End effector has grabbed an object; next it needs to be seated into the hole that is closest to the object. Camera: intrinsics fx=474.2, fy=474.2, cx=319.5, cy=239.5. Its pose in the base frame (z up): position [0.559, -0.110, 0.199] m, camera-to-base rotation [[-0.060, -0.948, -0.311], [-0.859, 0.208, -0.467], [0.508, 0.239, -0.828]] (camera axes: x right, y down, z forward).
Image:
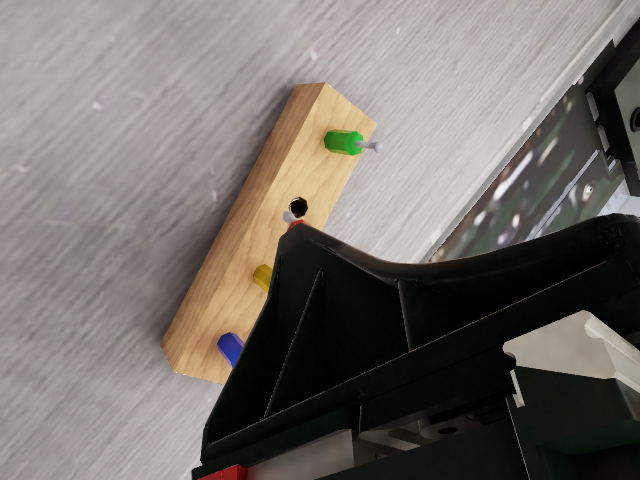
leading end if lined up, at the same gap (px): (307, 211)
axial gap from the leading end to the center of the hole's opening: 8.1 mm
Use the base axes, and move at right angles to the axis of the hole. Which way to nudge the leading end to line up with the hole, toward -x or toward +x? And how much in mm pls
-x, 1.3 mm
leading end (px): (284, 212)
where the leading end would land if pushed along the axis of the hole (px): (276, 208)
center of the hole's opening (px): (298, 207)
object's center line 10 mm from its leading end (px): (292, 223)
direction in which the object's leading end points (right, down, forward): [-0.36, -0.44, 0.82]
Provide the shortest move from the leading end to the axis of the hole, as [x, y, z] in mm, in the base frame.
[-1.3, -10.3, 0.0]
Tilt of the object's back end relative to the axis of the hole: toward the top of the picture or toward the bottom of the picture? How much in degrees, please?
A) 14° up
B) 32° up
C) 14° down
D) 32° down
C
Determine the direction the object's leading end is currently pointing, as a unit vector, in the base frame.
[0.18, -0.17, -0.97]
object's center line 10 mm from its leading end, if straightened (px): (296, 217)
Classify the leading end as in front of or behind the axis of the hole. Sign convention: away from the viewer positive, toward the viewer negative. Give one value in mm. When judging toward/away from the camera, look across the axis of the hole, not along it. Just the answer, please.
-9.6
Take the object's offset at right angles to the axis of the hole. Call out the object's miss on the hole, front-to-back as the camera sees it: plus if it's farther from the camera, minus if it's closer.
-9.6 mm
